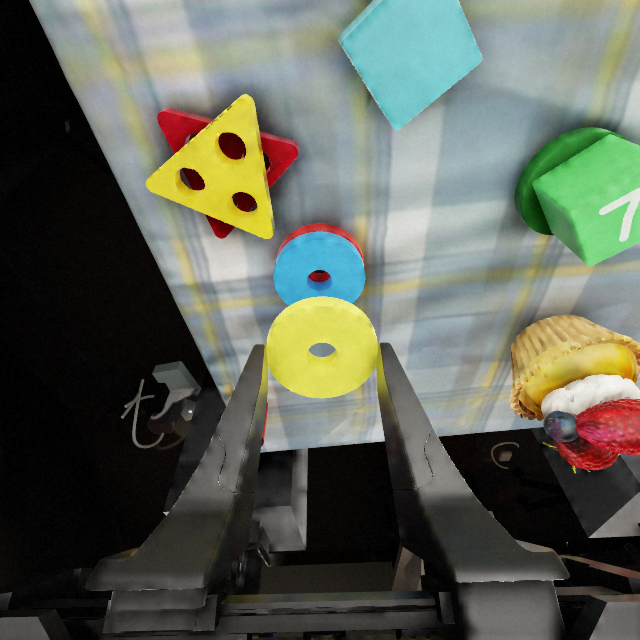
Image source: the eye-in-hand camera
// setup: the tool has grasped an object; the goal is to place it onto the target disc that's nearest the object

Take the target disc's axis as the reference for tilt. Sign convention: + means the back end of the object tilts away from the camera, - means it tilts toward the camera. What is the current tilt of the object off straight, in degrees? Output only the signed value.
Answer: -11
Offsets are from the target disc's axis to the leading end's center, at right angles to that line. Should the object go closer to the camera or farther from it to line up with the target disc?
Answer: Closer
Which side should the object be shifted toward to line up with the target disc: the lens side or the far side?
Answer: the lens side
